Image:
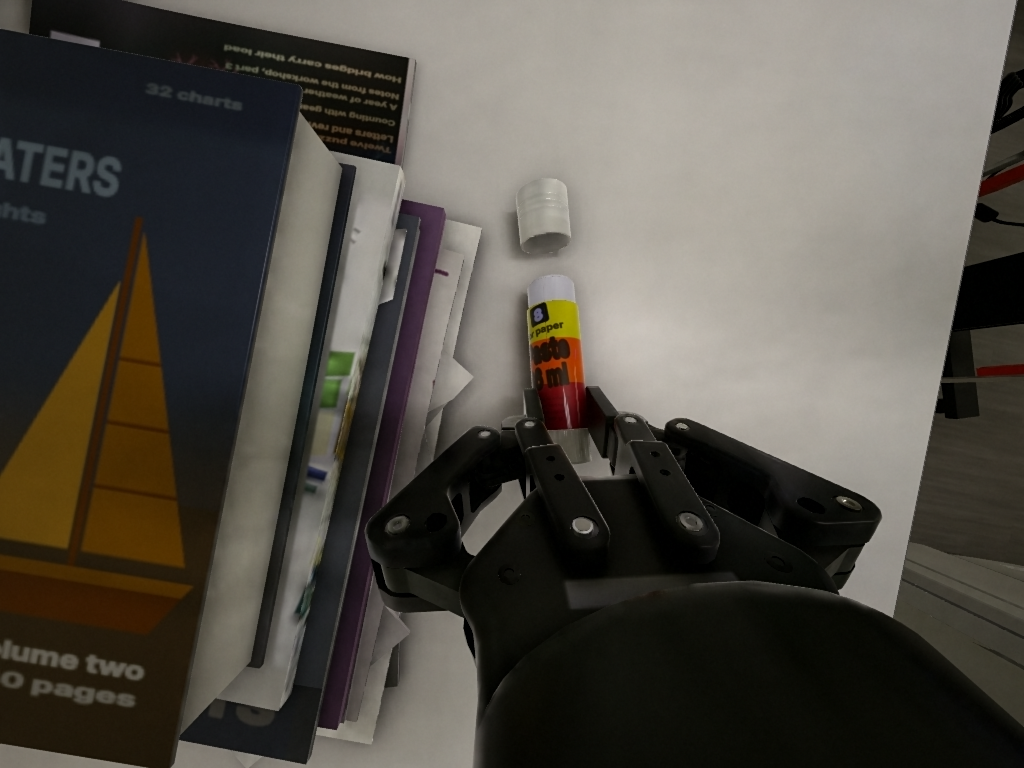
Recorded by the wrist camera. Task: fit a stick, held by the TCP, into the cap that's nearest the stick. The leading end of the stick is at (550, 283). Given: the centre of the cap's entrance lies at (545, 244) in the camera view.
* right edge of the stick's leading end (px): (571, 281)
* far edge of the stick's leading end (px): (550, 292)
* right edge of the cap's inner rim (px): (569, 240)
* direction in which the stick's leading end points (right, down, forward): [-0.06, -0.99, 0.13]
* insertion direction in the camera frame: [-0.10, -1.00, -0.01]
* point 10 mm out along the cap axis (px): (547, 261)
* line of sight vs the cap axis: 67.3 degrees
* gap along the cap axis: 22.6 mm
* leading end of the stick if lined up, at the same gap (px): (549, 283)
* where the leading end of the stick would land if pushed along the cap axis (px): (546, 245)
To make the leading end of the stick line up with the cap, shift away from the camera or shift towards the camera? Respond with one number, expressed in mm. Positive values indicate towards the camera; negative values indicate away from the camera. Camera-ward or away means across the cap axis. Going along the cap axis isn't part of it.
1.6
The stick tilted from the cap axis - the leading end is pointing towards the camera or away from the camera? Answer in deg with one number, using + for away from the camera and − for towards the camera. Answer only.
8.5
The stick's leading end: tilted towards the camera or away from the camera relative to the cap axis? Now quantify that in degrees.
away, 8.5 degrees
